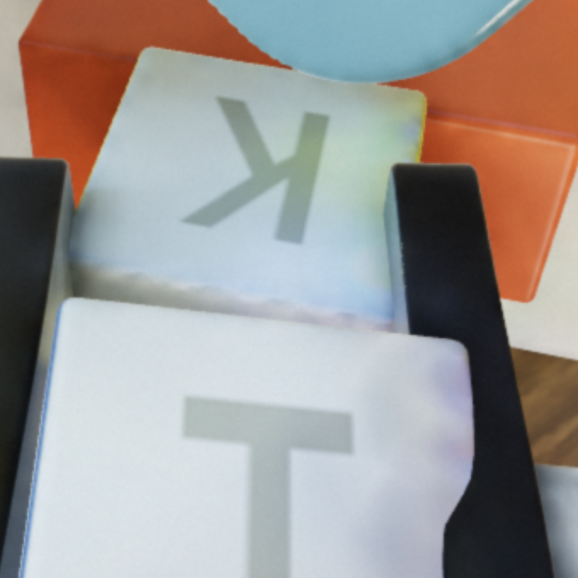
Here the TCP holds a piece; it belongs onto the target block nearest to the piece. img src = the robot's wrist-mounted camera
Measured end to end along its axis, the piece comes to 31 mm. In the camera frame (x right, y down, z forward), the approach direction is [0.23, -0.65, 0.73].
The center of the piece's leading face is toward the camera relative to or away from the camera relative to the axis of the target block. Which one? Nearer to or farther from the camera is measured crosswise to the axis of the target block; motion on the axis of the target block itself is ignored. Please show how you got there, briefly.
Leading end at x=231, y=400, target block at x=220, y=387
Gap along the axis ≈ 7.6 mm
Pushed straight on, it lands at x=251, y=321
Its miss has a component of 71.6 px toward the camera
Scale that way ≈ 6.28 px/mm
Offset = 71.6 / 6.28 = 11.4 mm
=> toward

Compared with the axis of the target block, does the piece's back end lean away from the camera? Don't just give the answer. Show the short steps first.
If it were straight, the piece would be seen about 60° from end-on
It's seen about 66° from end-on
Its back end leans 66 - 60 = 6° away from the camera, so its leading end points toward the camera
=> yes

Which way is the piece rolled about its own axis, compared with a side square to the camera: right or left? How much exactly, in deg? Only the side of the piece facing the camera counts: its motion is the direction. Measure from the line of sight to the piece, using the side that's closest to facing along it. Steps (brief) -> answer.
Across its leading end, its midline runs from x=46, y=380 to x=409, y=420
Square to the camera, that would run from x=47, y=394 to x=416, y=407
So it's rolled about 10° right
=> 10 degrees right

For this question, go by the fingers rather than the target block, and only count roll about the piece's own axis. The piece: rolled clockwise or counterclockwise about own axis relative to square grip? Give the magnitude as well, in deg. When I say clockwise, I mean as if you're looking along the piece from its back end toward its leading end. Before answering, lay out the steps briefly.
Across its leading end, its midline runs from x=46, y=380 to x=409, y=420
Square in the fingers, that would run from x=47, y=395 to x=417, y=405
So it's rolled about 11° clockwise
=> 11 degrees clockwise

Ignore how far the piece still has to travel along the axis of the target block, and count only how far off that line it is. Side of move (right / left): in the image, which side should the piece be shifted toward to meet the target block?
Left

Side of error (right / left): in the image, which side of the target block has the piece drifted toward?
Right

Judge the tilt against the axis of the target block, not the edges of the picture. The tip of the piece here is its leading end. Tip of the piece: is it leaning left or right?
Left.

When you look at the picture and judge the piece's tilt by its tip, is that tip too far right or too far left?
The tip is too far left.

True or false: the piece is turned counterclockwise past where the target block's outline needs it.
False

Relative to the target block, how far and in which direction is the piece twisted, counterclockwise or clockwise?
It's twisted 11° clockwise.

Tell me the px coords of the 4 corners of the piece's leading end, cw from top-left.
x=60, y=287, x=471, y=336, x=361, y=486, x=35, y=453

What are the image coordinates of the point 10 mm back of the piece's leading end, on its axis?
x=227, y=529

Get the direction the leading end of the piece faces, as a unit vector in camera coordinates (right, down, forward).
[0.03, -0.75, 0.67]
